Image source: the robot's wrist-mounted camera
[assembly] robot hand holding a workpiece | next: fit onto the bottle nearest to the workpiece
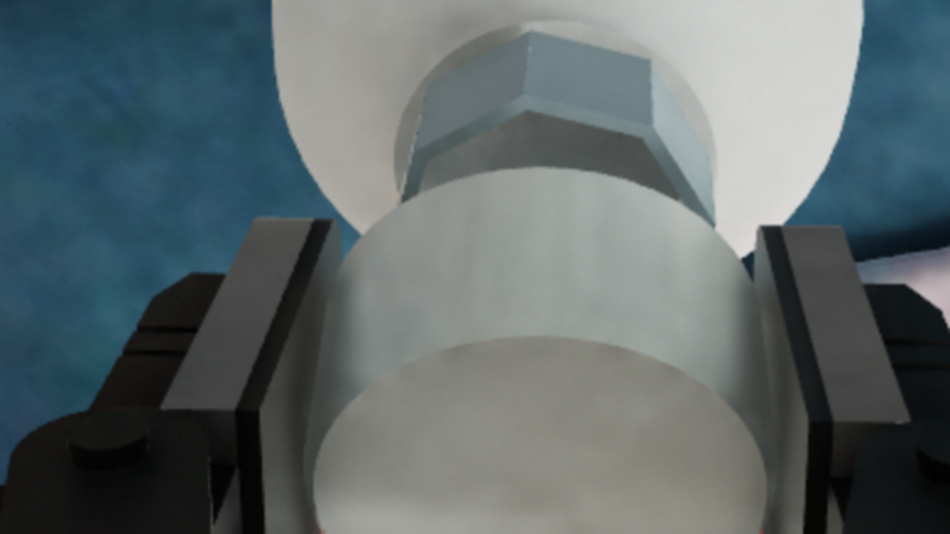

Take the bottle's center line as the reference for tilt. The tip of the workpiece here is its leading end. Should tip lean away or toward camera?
away

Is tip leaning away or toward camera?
toward

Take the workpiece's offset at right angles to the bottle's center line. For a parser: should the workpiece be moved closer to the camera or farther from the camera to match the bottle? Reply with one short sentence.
It should be moved farther from the camera.

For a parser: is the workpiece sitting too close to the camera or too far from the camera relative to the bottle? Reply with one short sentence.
It is too close to the camera.

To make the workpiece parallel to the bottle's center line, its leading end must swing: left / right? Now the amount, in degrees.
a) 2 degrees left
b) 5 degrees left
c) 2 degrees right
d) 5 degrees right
c

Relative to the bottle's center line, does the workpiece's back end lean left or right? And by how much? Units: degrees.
right, 2 degrees

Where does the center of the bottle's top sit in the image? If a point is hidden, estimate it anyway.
(549, 243)

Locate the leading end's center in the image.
(542, 335)

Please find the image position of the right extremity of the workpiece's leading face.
(759, 345)

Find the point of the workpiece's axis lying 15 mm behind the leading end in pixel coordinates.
(540, 475)

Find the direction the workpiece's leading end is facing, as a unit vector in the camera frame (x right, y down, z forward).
[0.02, -0.60, 0.80]

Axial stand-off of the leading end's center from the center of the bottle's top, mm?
17.7 mm

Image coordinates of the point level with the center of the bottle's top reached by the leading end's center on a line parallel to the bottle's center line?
(549, 226)

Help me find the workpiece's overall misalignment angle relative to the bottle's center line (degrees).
11 degrees
